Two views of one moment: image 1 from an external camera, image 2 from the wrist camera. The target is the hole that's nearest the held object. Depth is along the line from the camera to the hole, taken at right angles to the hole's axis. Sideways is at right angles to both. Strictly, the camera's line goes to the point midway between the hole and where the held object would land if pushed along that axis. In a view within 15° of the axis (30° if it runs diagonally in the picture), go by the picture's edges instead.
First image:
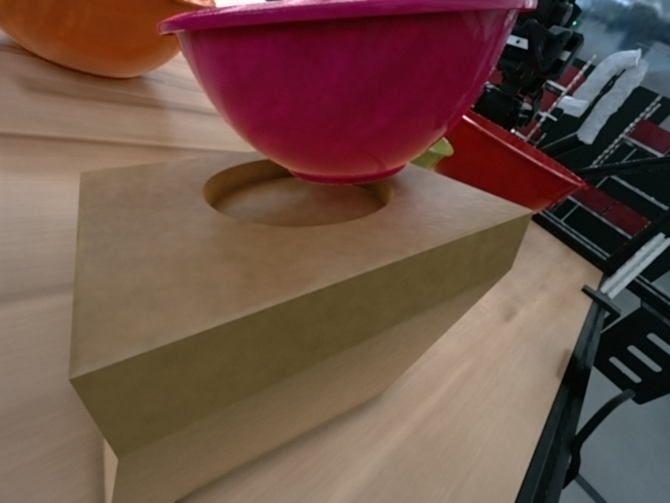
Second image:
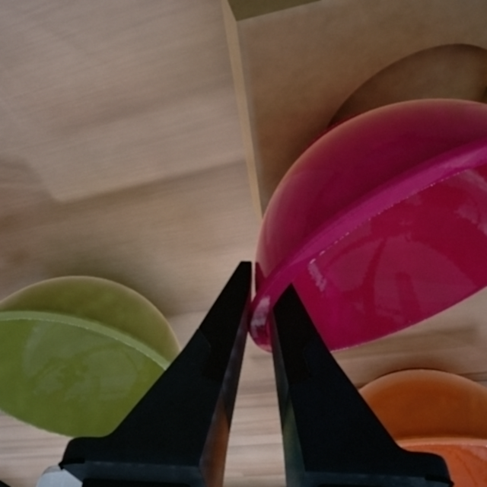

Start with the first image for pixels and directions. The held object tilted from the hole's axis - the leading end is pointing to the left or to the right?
right
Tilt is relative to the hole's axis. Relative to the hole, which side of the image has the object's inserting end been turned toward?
Right
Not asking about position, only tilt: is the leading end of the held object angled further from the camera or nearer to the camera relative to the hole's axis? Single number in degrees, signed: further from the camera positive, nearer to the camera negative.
1.7
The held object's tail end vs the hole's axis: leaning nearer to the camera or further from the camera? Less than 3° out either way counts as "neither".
neither
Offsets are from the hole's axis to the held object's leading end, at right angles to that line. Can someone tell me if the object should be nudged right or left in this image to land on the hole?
It should be nudged left.
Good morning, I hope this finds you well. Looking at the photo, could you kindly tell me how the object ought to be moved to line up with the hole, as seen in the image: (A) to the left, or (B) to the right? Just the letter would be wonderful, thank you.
A
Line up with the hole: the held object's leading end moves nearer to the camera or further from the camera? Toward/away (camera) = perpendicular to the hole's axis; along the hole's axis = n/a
nearer
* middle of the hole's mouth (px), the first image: (300, 183)
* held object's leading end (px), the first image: (346, 162)
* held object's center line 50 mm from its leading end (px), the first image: (341, 18)
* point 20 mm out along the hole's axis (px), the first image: (299, 129)
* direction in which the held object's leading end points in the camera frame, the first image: [0.05, 0.83, 0.55]
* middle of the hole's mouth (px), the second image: (409, 131)
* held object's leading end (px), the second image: (349, 163)
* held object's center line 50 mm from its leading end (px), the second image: (418, 271)
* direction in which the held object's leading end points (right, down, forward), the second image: [-0.32, -0.79, 0.52]
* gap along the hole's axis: 4.0 mm
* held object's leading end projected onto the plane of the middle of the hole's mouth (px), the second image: (346, 156)
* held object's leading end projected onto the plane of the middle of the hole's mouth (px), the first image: (346, 171)
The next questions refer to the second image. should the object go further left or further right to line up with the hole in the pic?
further right
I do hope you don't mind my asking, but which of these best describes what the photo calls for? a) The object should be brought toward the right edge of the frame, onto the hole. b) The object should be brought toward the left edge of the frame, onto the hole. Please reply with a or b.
a
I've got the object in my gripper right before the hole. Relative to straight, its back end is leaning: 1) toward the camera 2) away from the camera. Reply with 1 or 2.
2
